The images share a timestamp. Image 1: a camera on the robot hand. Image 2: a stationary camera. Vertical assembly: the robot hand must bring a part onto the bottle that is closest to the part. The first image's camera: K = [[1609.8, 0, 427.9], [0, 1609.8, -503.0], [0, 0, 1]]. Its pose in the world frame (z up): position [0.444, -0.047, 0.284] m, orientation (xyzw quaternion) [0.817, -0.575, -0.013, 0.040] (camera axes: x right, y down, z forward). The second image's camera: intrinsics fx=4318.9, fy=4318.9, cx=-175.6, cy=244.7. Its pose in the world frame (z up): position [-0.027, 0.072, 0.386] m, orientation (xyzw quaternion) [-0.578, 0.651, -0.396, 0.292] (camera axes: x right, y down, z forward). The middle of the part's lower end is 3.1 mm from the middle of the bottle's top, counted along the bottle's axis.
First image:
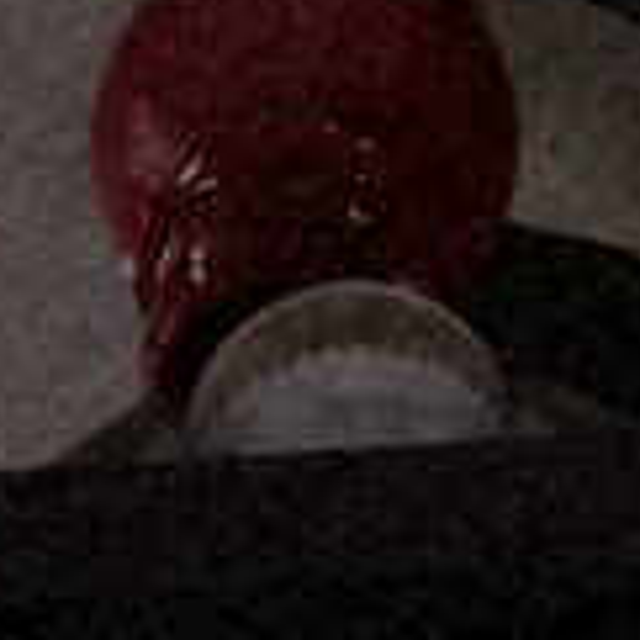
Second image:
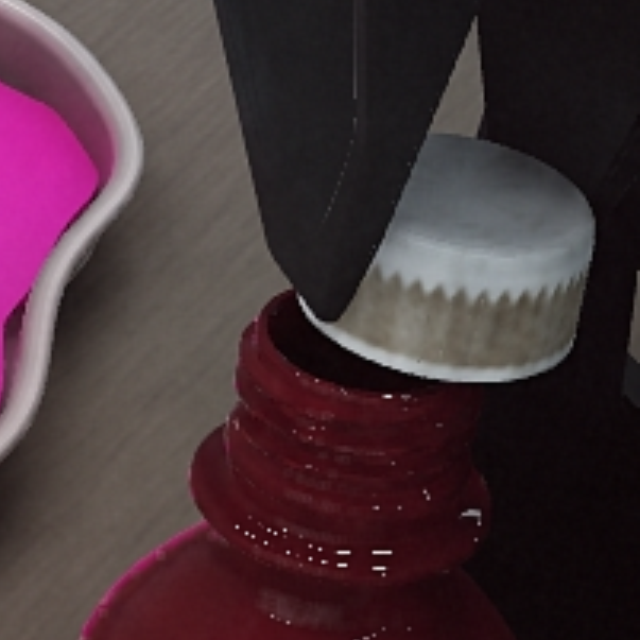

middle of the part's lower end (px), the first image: (349, 439)
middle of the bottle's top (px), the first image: (279, 392)
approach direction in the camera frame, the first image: [-0.02, -0.08, 1.00]
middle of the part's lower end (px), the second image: (434, 313)
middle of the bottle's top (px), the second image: (366, 337)
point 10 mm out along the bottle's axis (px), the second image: (380, 258)
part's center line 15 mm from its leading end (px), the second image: (460, 190)
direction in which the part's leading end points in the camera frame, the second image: [-0.12, 0.88, 0.47]
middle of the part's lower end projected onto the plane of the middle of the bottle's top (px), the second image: (430, 336)
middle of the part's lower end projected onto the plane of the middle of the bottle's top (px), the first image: (349, 418)

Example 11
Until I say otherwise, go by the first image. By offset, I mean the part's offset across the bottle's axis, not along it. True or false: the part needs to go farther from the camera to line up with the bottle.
False

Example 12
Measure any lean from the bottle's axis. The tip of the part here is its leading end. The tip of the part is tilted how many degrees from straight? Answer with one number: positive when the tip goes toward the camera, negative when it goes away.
-1.8°

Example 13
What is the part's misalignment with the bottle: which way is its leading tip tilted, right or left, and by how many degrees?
Left, 3.4 degrees

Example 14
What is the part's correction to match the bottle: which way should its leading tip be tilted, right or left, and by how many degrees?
Right, 3.4 degrees

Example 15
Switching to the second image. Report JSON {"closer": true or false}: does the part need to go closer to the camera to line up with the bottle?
{"closer": true}

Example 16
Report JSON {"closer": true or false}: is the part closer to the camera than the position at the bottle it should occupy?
{"closer": false}
